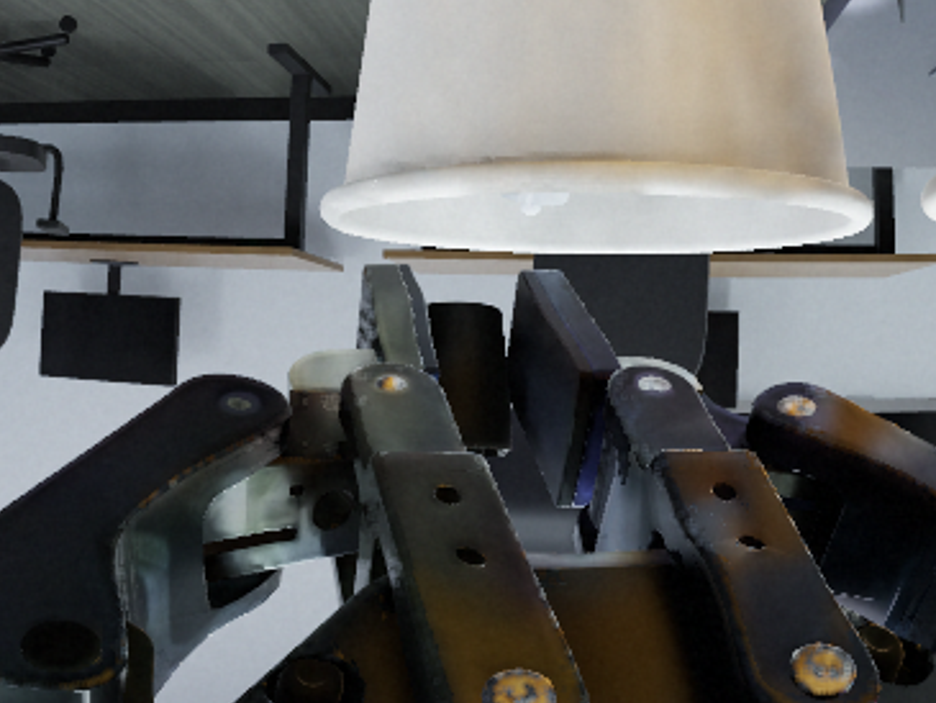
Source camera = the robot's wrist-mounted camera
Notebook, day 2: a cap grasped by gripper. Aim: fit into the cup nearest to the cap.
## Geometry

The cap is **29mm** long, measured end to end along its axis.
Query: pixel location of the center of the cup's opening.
x=596, y=230
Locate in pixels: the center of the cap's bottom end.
x=454, y=311
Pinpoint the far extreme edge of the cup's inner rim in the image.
x=582, y=252
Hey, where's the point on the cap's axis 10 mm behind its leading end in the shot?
x=454, y=371
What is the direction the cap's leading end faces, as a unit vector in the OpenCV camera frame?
[0.03, -0.94, 0.35]
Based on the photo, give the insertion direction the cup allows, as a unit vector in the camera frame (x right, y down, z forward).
[0.04, -0.99, 0.15]
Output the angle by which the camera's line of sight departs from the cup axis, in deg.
84
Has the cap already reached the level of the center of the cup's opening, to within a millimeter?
no
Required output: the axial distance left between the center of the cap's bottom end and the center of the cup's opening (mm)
13
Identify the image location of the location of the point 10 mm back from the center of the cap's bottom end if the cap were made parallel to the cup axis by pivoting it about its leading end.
x=452, y=372
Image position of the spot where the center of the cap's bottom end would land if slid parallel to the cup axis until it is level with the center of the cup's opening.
x=457, y=230
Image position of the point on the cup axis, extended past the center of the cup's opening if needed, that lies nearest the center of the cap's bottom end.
x=595, y=313
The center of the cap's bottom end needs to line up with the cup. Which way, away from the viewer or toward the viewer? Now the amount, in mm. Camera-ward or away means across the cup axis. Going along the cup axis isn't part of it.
Can't tell exactly from this view: probably between 15 mm toward and 1 mm toward. I'd look again from closer, or from another side.
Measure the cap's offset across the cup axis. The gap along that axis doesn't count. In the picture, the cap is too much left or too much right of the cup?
Too much left
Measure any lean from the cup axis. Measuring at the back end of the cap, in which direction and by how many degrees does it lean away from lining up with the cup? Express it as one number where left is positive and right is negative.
-3°
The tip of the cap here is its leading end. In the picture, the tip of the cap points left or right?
left
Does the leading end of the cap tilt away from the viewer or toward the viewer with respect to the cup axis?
away
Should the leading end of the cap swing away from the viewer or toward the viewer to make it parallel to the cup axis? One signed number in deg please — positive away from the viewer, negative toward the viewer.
-12
